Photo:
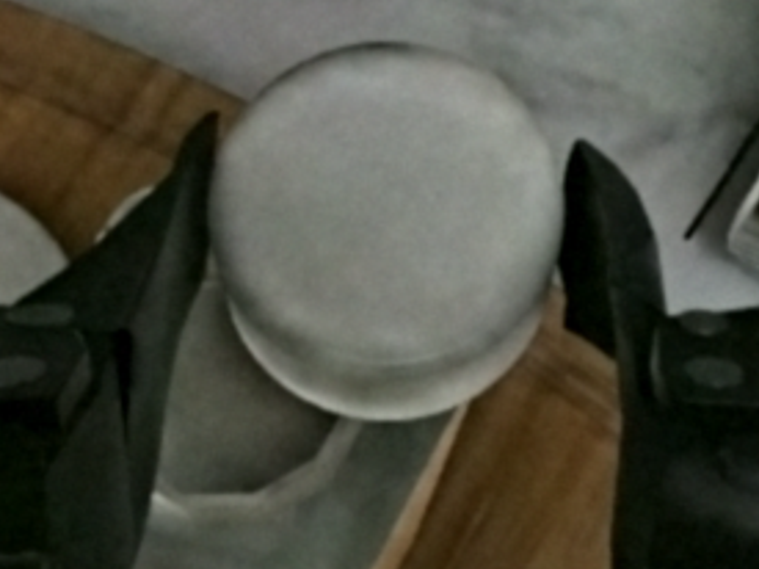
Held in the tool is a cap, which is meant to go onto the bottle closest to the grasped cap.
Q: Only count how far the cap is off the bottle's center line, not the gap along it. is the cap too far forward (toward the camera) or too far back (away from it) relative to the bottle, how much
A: too far back, 9.2 mm
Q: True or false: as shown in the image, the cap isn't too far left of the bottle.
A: True
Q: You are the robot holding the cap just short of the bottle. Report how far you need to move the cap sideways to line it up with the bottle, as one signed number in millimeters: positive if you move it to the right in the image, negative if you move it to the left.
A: -23.2 mm
